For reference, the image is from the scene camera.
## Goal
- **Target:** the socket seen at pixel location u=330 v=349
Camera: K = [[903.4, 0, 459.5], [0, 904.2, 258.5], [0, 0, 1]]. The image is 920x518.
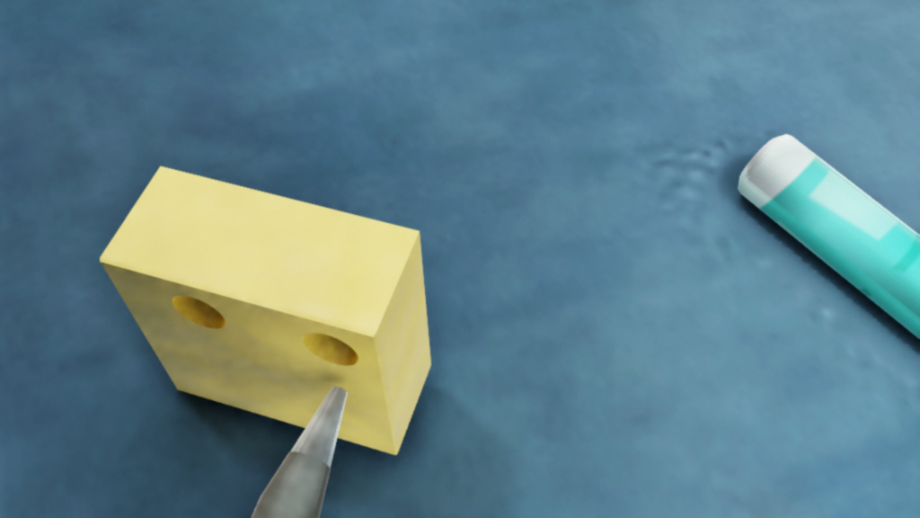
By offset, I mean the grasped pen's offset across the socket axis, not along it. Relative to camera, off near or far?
Far
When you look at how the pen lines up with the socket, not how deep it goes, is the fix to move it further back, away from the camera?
No
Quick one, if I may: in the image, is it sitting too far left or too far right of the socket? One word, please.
right
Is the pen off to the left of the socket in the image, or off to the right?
It's off to the right.
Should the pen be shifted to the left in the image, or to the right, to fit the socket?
It should be shifted to the left.
